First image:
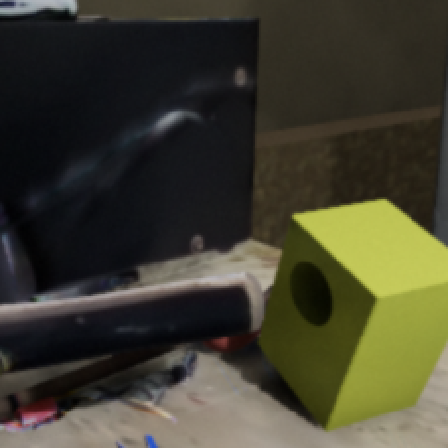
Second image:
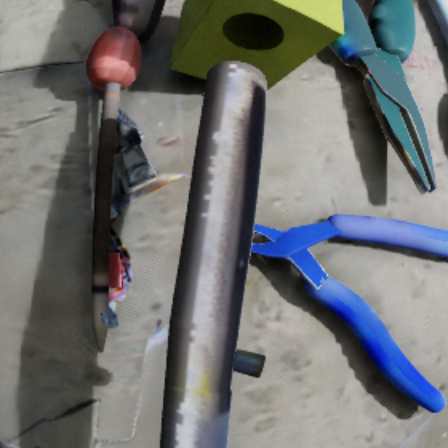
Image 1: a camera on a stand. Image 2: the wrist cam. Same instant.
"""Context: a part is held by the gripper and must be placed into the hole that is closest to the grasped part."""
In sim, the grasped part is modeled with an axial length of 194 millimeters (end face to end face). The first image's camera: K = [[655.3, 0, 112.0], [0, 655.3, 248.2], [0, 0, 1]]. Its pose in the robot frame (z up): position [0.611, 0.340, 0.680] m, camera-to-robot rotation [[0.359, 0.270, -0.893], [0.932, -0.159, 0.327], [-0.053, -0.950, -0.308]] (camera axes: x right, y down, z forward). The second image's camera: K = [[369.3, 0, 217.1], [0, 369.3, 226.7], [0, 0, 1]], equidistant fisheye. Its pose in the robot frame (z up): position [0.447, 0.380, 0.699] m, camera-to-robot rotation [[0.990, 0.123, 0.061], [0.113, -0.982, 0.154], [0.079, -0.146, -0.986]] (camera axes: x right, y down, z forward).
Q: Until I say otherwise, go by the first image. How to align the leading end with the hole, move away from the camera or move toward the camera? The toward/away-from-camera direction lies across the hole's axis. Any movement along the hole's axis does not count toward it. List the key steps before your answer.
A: The first image: leading end at (250, 301), hole at (310, 293)
The second image: leading end at (236, 78), hole at (253, 33)
Let g be the gap along the axis, d the offset away from the first image's camera, and s the offset downward in the first image
s ≈ -1.5 mm
In the first image it looks 17.4 mm out along the axis: 0.82 g + 0.57 d = 17.4
In the second image it looks -3.6 mm across the axis (right is positive): -0.94 d + 0.35 s = -3.6
Solving: g = 18.9 mm, d = 3.3 mm
Final answer: Toward
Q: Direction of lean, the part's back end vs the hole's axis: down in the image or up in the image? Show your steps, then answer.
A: Leading end at (250, 301)
50 mm back along its center line: (93, 326)
If it were straight, that would be at (94, 335)
The difference has a component of 9.0 px up in the image
At about 3.65 px/mm, that's 9.0 / 3.65 = 2.5 mm
Its back end leans asin(2.5 / 50) = 3° that way, so its leading end points down in the image
Final answer: Up
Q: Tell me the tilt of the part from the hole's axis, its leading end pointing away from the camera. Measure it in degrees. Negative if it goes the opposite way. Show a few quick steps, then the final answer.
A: Leading end at (250, 301)
50 mm back along its center line: (93, 326)
If it were straight, that would be at (94, 335)
The difference has a component of 1.0 px toward the camera
At about 1.01 px/mm, that's 1.0 / 1.01 = 1.0 mm
Its back end leans asin(1.0 / 50) = 1° that way, so its leading end points away from the camera
Final answer: 1
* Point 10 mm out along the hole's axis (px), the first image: (282, 299)
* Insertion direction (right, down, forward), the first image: [0.93, -0.16, 0.33]
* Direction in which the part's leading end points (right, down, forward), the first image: [0.93, -0.11, 0.34]
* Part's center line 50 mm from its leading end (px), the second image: (218, 240)
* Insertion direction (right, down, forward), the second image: [0.11, -0.98, 0.15]
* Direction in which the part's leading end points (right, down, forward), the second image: [0.11, -0.97, 0.21]
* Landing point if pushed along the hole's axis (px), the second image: (242, 31)
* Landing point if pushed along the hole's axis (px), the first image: (302, 290)
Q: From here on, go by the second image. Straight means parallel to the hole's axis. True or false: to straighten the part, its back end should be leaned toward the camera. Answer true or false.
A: false
